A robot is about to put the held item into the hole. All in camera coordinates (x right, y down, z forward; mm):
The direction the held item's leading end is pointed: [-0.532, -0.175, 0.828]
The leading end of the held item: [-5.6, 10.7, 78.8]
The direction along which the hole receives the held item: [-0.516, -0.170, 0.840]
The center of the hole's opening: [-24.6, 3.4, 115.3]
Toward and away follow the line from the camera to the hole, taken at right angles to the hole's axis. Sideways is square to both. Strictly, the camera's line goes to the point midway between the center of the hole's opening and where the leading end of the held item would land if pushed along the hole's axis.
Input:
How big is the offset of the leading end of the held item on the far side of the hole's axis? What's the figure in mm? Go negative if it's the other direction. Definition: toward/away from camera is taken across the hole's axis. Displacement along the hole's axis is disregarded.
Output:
-2
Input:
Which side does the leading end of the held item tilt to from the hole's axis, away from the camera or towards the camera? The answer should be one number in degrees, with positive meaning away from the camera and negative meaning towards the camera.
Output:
-1
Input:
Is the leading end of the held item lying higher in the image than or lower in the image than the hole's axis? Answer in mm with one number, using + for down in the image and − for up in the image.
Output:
2
